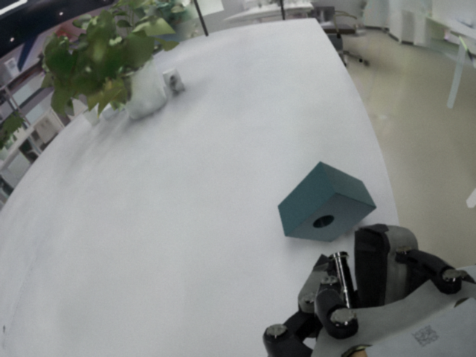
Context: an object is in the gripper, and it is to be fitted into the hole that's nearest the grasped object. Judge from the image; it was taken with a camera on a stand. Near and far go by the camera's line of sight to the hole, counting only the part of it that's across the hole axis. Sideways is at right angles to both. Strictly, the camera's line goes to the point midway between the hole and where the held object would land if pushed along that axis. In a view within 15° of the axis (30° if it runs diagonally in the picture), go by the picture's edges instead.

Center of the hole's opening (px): (323, 221)
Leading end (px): (337, 256)
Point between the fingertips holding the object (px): (338, 264)
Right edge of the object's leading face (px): (348, 252)
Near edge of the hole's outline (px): (321, 216)
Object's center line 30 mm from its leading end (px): (346, 297)
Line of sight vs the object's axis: 70.6°
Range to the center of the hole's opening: 17.3 cm
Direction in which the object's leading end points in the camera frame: [0.01, -0.72, 0.69]
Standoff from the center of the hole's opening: 33.0 mm
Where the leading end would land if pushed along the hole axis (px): (324, 216)
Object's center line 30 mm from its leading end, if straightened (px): (350, 297)
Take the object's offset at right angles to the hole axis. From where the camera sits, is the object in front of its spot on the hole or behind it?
in front
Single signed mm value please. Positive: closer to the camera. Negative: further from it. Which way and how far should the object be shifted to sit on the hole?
-7.4
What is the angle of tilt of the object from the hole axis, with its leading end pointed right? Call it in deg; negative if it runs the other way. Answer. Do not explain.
4.9
